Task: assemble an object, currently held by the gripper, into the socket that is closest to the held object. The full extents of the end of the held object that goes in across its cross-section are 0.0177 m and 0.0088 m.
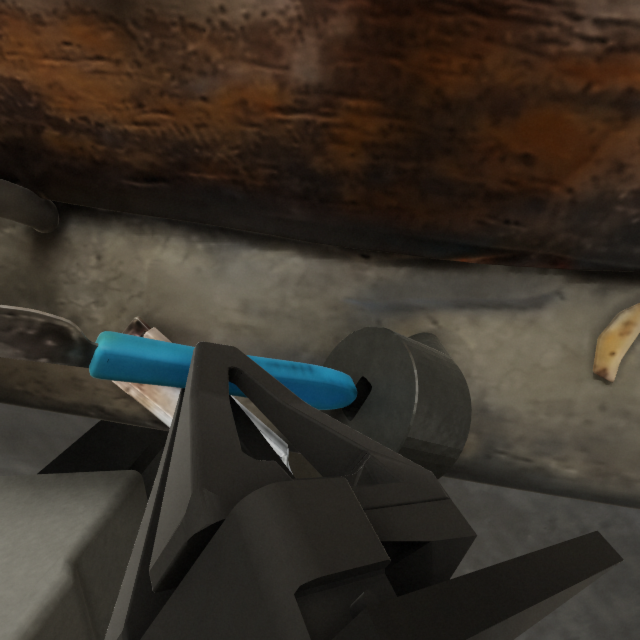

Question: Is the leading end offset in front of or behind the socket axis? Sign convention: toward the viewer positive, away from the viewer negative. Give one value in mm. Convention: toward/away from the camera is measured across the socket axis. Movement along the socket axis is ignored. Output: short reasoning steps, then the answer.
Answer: Leading end at (351, 393), socket at (356, 398)
Gap along the axis ≈ 1.8 mm
Pushed straight in, it lands at (355, 394)
Its miss has a component of 2.7 px away from the viewer
Scale that way ≈ 1.59 px/mm
Offset = 2.7 / 1.59 = 1.7 mm
Answer: -1.7
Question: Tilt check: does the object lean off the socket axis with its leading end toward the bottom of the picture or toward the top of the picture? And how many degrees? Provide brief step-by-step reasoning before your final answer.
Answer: Leading end at (351, 393)
50 mm back along its center line: (247, 378)
If it were straight, that would be at (248, 363)
The difference has a component of 14.6 px toward the bottom of the picture
At about 2.86 px/mm, that's 14.6 / 2.86 = 5.1 mm
Its rear end leans asin(5.1 / 50) = 6° that way, so its leading end points toward the top of the picture
Answer: Up, 6 deg
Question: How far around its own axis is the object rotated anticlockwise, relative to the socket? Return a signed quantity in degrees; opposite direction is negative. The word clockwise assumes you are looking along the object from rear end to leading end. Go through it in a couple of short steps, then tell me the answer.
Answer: Across its leading end, its midline runs from (348, 385) to (355, 401)
Matched to the socket, that would run from (346, 387) to (357, 399)
So it's rolled about 16° clockwise
Answer: -16
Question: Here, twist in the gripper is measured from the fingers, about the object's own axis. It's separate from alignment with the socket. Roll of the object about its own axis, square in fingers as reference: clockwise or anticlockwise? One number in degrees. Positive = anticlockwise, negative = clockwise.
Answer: -6
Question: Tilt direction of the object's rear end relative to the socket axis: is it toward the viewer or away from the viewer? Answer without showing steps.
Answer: Toward
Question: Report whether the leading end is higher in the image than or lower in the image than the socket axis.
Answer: Higher
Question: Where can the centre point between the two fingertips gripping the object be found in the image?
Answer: (209, 366)
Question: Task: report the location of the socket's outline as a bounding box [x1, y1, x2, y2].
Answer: [342, 376, 371, 421]
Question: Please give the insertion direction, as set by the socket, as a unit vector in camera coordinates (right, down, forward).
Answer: [0.77, 0.31, 0.56]
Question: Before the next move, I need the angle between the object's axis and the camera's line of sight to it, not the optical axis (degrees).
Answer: 48 deg
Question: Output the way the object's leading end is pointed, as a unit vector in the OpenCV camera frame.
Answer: [0.78, 0.21, 0.60]
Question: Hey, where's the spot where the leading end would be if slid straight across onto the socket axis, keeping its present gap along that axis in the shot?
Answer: (353, 397)
